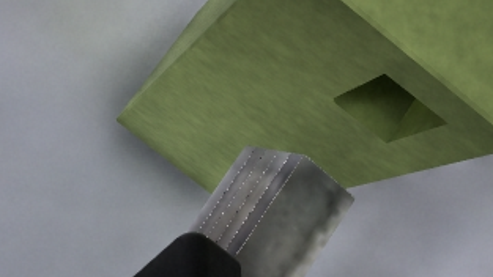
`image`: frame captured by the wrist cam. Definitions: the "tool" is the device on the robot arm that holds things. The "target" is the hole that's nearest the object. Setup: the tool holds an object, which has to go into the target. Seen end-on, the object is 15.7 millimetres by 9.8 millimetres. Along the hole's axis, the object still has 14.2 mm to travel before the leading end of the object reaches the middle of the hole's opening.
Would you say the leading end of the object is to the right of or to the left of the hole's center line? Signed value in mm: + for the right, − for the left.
-5
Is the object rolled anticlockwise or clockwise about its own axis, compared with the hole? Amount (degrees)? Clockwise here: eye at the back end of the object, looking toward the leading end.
15° clockwise
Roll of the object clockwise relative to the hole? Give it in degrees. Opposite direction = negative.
+15
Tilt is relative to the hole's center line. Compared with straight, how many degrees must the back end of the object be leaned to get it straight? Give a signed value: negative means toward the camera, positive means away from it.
-5°
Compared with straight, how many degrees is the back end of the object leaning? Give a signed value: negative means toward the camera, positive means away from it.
+5°
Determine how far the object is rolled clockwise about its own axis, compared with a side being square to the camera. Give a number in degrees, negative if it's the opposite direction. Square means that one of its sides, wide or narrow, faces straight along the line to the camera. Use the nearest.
+30
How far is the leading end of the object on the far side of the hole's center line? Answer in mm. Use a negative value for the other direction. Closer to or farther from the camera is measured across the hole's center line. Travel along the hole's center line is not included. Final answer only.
0
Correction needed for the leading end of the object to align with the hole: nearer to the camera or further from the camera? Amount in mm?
0 mm
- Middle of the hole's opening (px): [385, 110]
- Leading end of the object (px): [299, 168]
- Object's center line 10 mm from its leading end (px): [259, 228]
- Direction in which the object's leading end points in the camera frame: [0.57, -0.80, 0.17]
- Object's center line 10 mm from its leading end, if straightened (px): [259, 227]
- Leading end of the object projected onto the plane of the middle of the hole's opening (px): [353, 89]
